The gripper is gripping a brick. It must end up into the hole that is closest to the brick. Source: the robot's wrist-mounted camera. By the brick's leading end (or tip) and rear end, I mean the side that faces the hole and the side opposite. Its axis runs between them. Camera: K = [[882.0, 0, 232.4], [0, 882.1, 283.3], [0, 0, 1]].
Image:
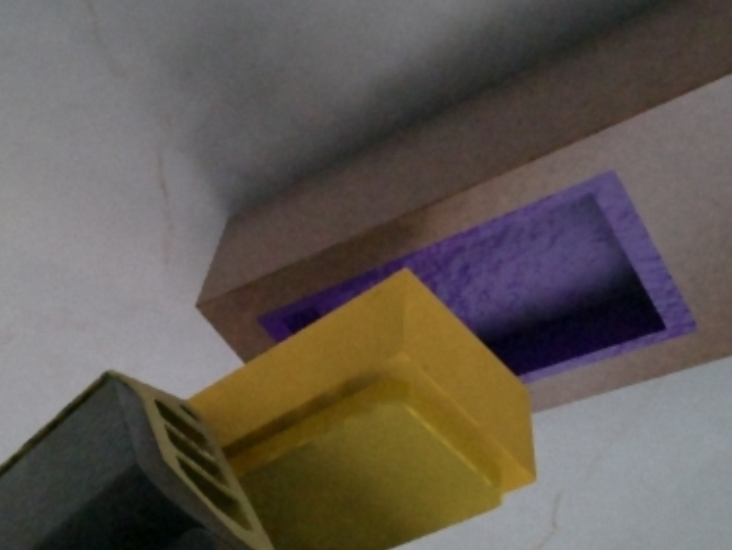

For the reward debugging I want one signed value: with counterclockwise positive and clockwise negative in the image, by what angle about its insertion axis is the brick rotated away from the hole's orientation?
9°
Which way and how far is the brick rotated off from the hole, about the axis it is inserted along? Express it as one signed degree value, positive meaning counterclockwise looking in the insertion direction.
+9°
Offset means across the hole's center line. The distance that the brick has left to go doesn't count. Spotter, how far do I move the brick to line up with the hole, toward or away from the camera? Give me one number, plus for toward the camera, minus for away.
-6 mm
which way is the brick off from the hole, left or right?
left
